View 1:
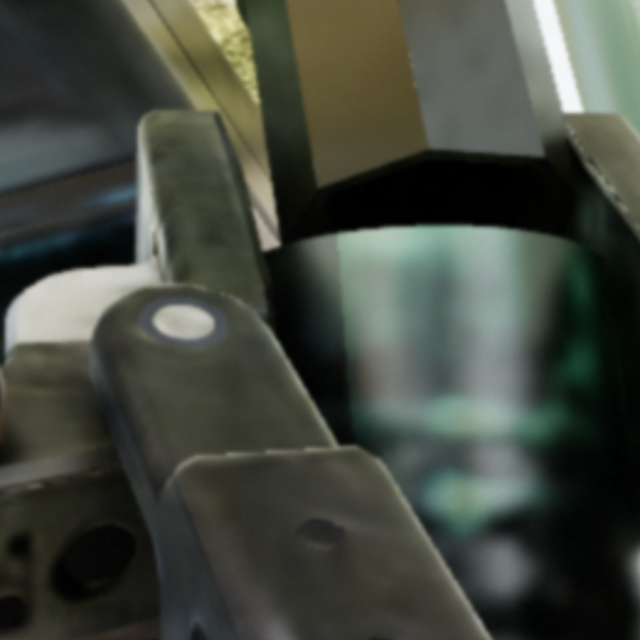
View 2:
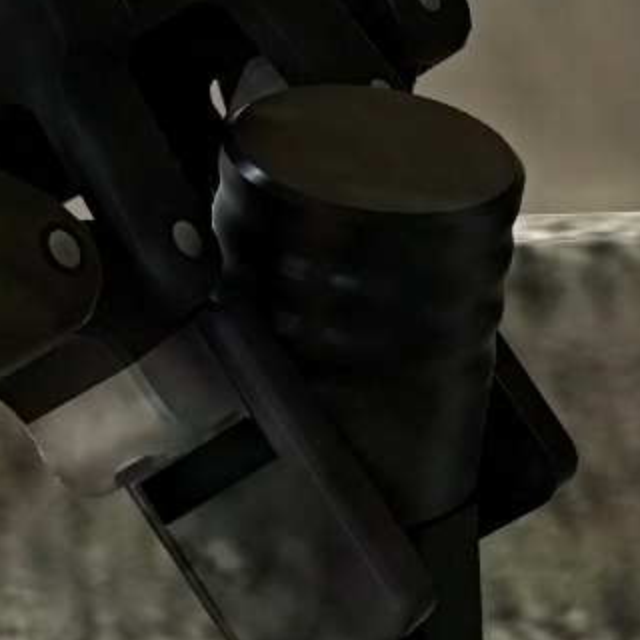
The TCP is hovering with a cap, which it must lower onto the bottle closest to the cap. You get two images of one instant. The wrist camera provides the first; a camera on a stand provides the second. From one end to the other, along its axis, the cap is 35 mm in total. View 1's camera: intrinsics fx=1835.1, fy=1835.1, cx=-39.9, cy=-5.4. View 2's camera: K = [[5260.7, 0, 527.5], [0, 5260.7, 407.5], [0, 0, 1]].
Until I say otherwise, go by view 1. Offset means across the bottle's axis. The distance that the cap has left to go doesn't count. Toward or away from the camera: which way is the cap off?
Toward the camera
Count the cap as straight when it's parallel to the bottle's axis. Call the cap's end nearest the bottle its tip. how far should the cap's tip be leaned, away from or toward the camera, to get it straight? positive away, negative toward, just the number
+11.9°
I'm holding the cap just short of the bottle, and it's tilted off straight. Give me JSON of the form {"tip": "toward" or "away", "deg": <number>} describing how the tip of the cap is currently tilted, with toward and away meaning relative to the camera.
{"tip": "toward", "deg": 11.9}
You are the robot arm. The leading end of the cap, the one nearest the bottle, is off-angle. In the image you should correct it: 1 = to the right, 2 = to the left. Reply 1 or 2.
2
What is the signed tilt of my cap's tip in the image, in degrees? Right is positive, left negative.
5.9°
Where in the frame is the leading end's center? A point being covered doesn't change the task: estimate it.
(411, 280)
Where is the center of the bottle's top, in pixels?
(432, 227)
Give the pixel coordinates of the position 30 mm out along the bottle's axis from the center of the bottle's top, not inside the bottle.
(504, 578)
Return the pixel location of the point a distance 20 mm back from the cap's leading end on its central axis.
(433, 531)
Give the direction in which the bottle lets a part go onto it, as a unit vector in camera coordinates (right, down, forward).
[-0.02, -0.79, 0.61]
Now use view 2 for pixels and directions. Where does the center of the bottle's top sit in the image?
(357, 496)
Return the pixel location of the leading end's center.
(329, 454)
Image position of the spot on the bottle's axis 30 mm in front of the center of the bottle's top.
(343, 223)
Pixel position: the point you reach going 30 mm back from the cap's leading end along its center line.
(368, 195)
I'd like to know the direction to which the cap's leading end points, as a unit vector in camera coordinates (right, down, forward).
[-0.15, 0.87, 0.47]
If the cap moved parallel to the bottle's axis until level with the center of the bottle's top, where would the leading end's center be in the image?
(332, 505)
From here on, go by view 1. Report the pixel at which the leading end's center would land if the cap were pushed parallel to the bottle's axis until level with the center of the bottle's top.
(399, 220)
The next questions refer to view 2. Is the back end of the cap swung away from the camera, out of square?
No
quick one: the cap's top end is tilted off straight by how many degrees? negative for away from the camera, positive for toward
+8.6°
